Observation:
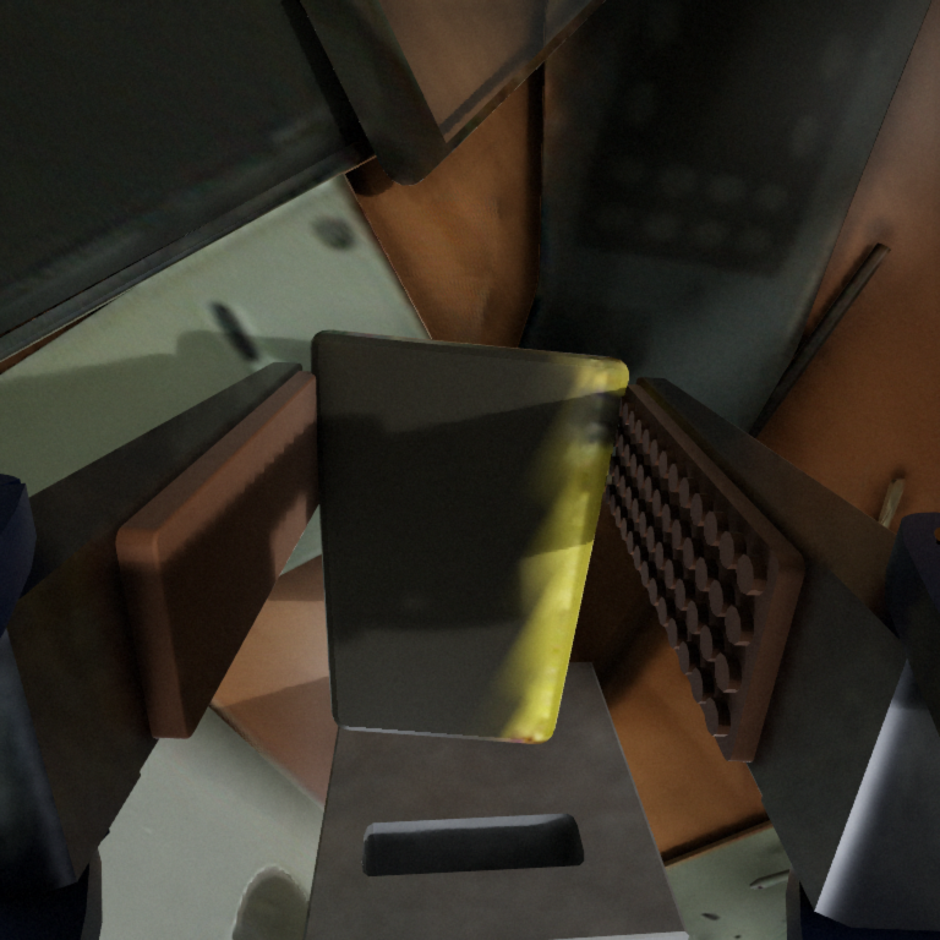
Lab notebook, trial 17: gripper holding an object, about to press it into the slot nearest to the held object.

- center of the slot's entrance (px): (472, 843)
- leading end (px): (443, 730)
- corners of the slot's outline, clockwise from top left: (365, 823), (574, 812), (587, 865), (359, 877)
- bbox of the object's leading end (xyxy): [333, 711, 550, 749]
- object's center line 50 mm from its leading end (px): (464, 448)
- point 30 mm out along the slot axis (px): (474, 735)
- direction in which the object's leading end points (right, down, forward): [-0.08, 0.97, 0.23]
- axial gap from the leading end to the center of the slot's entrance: 3.93 cm
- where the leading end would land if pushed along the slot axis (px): (444, 880)
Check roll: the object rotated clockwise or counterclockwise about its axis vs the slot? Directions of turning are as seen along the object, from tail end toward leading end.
clockwise
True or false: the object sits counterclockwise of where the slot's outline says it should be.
False.
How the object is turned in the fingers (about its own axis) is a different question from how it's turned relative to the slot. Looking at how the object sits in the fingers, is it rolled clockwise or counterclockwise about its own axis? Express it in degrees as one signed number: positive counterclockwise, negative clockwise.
+0.3
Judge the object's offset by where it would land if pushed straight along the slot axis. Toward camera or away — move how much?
7.7 mm away from the camera.
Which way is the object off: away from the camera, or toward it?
toward
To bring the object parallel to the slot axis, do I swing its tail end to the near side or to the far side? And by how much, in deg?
near side, 9.8°
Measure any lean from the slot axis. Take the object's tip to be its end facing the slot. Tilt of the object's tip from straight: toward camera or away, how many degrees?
Toward, 9.8°
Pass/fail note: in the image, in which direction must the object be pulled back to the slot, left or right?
Right
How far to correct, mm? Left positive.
-5.8 mm
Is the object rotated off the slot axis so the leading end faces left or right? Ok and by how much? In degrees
left, 3.8°
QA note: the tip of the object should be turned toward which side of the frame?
Right
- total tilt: 10.5°
